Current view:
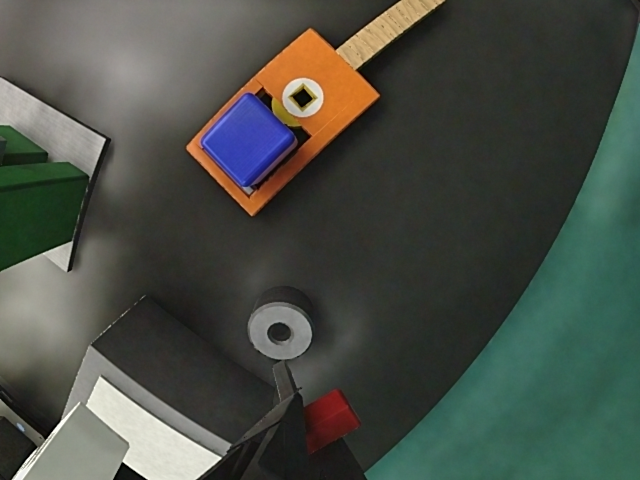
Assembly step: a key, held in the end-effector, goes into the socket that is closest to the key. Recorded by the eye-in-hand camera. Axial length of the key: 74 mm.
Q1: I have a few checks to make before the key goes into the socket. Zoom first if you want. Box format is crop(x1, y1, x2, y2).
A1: crop(230, 300, 360, 430)
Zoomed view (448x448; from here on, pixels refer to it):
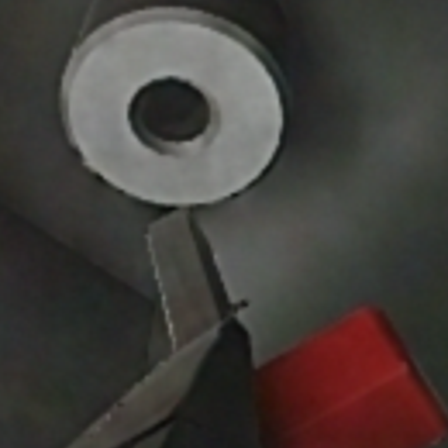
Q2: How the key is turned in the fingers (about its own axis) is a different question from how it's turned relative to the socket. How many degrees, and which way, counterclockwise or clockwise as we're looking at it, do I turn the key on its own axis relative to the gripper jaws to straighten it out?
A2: 14 degrees counterclockwise
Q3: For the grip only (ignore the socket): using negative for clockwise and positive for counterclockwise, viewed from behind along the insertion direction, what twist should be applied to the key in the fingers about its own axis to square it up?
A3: 14°
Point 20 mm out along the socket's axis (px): (164, 175)
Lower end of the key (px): (176, 232)
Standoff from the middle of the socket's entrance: 26 mm
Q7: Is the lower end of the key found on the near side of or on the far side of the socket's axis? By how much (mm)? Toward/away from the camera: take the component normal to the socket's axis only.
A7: Far side, 7 mm
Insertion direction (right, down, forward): [-0.02, -0.23, 0.97]
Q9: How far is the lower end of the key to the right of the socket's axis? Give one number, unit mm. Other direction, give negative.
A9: 4
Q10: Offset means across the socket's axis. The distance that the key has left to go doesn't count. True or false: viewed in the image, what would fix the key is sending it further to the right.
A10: False
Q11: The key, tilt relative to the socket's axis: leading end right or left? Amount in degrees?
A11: Left, 10 deg
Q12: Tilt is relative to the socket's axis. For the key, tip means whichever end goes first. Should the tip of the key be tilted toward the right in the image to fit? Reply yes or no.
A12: yes
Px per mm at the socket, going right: 5.4
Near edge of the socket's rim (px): (180, 79)
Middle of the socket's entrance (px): (174, 117)
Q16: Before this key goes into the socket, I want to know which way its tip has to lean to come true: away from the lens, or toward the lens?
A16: Toward the lens
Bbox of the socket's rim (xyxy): [130, 79, 217, 154]
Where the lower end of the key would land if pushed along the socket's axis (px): (187, 152)
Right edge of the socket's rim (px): (218, 124)
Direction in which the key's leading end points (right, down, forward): [-0.23, -0.05, 0.97]
